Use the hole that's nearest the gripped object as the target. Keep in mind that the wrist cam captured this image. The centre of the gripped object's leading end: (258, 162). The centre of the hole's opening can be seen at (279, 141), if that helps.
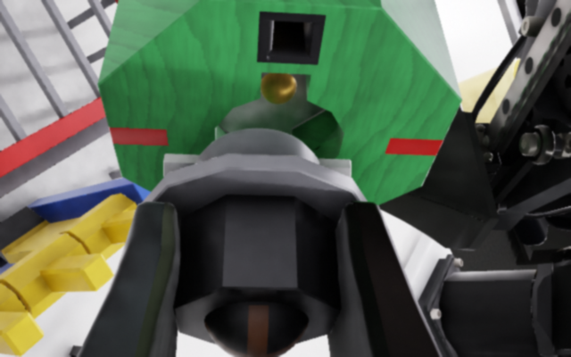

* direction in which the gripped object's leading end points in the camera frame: [-0.02, -0.82, 0.57]

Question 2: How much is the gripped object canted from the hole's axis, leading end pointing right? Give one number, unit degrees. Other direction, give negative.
0

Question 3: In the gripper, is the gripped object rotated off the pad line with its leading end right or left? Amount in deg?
0°
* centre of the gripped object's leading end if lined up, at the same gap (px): (279, 162)
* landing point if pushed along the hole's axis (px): (258, 141)

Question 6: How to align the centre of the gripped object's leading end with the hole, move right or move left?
right

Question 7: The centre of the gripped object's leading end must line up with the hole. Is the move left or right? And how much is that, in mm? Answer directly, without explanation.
right, 4 mm

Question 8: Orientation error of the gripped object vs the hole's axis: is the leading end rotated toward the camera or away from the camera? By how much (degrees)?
toward, 1°
